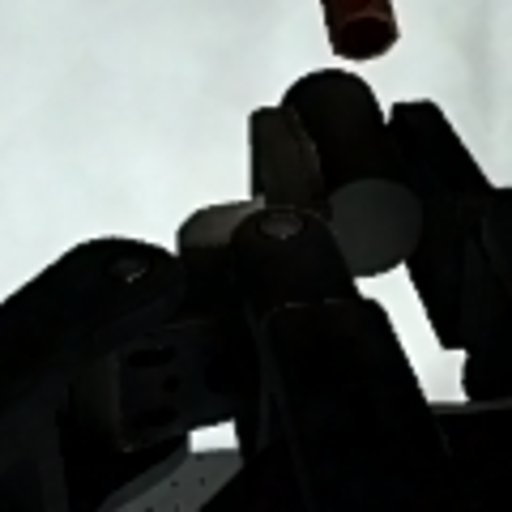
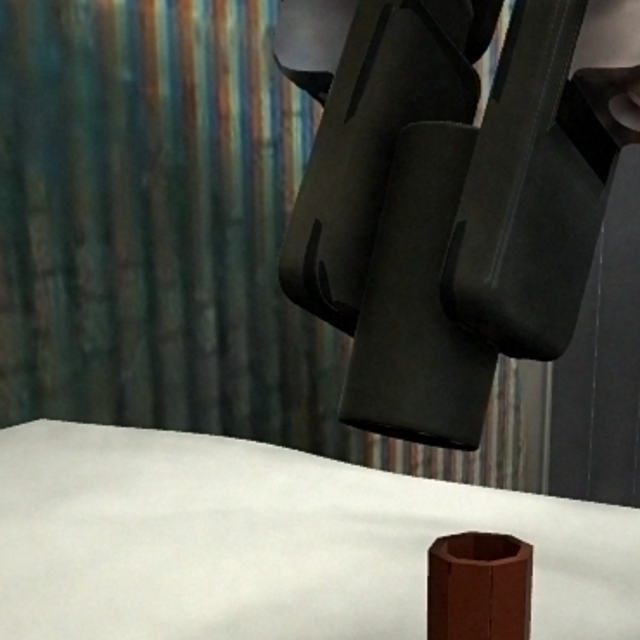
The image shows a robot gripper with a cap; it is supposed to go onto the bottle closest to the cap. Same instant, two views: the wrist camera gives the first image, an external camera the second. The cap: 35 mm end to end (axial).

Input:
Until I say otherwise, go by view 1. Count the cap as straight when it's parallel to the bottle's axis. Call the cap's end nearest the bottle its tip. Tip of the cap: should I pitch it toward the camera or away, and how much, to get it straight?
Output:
Toward, 21°
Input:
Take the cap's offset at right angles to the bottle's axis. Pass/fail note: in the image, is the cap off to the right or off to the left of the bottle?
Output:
Off to the left
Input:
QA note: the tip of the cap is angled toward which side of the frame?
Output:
Left
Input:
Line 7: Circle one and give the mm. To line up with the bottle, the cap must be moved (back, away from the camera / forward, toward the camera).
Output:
Forward, toward the camera, 2.1 mm
